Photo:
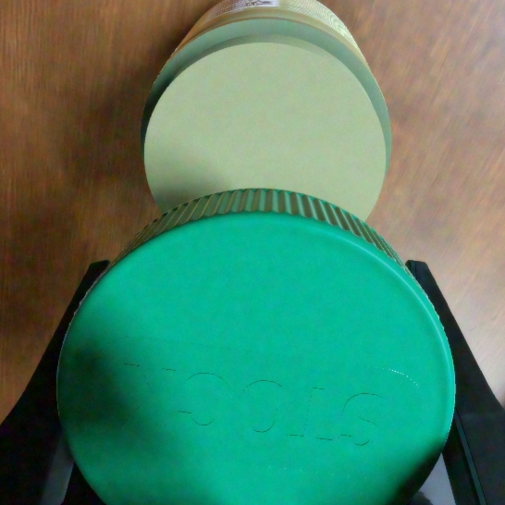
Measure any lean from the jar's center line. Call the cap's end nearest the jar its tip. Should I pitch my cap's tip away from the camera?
No.
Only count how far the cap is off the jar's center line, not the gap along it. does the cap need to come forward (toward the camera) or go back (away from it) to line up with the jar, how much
forward, 20.5 mm
